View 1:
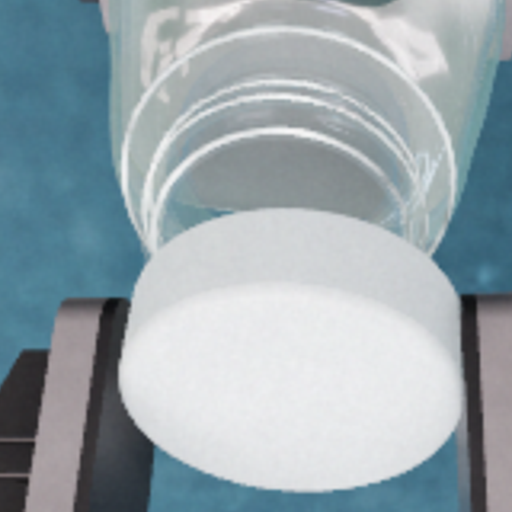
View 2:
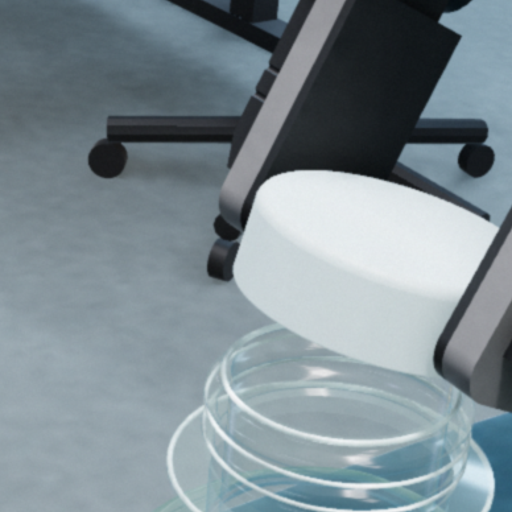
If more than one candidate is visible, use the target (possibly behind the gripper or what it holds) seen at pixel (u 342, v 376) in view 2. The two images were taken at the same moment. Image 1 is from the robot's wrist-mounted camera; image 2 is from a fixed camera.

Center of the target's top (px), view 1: (281, 249)
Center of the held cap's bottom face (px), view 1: (297, 327)
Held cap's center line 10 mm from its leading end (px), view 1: (291, 396)
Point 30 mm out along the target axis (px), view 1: (264, 421)
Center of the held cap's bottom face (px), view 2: (376, 308)
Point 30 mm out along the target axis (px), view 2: (367, 164)
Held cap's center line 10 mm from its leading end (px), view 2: (399, 239)
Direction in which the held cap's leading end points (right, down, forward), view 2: [-0.30, 0.88, 0.36]
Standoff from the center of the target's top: 0.008 m
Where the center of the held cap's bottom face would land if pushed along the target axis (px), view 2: (369, 359)
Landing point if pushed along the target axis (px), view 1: (299, 289)
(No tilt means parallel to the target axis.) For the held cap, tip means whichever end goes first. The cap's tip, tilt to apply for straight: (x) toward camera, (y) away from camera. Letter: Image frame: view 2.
y
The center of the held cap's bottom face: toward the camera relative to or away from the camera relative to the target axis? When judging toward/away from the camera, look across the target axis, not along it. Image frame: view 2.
Away
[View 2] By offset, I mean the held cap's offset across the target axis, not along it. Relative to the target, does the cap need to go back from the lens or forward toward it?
Forward toward the lens, 5 mm.
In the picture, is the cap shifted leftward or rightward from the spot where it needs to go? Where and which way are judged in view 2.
It's shifted rightward.
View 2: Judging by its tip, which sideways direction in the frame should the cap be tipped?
Right
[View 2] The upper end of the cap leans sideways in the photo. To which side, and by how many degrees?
Right, 10°
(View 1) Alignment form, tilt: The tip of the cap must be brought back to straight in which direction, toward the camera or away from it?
The tip must be brought back 12° away from the camera.
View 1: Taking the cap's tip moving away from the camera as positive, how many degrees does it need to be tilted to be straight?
12°
